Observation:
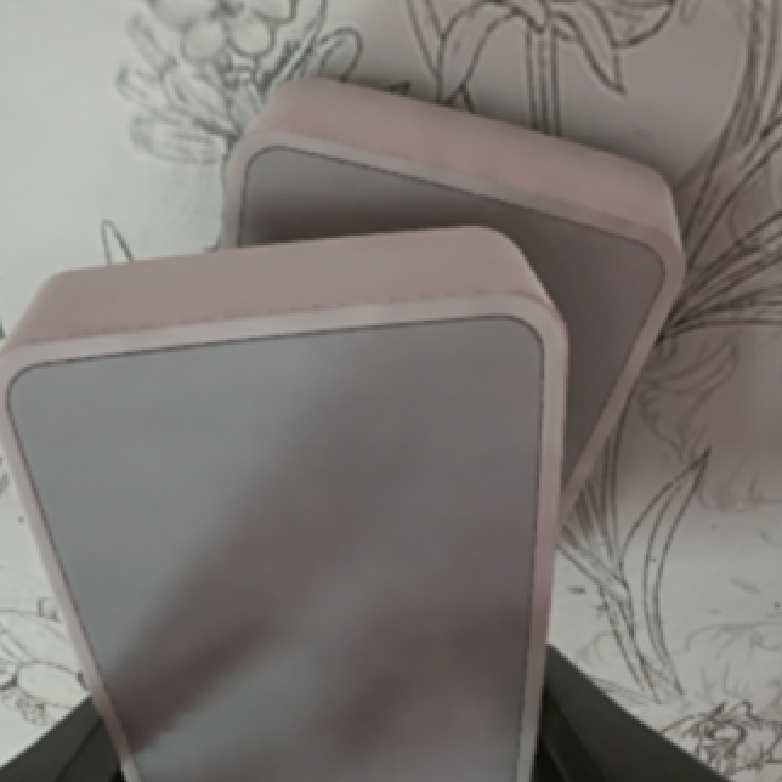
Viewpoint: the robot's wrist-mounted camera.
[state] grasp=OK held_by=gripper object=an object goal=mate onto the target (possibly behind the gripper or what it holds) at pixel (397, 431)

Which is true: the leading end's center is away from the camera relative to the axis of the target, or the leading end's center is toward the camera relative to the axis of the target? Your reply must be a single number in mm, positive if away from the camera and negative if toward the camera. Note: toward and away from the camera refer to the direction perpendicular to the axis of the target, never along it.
+6

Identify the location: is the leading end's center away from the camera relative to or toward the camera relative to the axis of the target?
away

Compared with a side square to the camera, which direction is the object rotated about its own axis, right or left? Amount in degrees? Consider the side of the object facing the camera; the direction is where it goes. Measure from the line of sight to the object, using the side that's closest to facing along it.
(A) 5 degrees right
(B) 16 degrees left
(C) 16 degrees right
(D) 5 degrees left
D

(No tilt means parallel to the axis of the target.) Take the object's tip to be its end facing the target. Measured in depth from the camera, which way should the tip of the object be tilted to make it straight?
Toward the camera

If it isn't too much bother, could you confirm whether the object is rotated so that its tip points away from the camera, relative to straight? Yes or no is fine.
Yes

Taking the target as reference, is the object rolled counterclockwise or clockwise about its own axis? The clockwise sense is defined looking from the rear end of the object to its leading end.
counterclockwise

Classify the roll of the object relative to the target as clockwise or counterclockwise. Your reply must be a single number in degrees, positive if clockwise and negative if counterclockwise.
-15

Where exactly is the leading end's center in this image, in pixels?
x=307, y=542

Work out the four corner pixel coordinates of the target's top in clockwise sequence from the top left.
x=229, y=113, x=706, y=243, x=502, y=638, x=193, y=554

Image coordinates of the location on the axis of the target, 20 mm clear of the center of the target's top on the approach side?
x=376, y=518

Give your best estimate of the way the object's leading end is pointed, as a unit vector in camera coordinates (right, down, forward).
[-0.03, -0.57, 0.82]

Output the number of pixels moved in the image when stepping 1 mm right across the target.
5.9

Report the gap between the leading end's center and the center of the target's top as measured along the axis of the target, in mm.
24

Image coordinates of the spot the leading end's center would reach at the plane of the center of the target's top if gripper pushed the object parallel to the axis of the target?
x=338, y=439
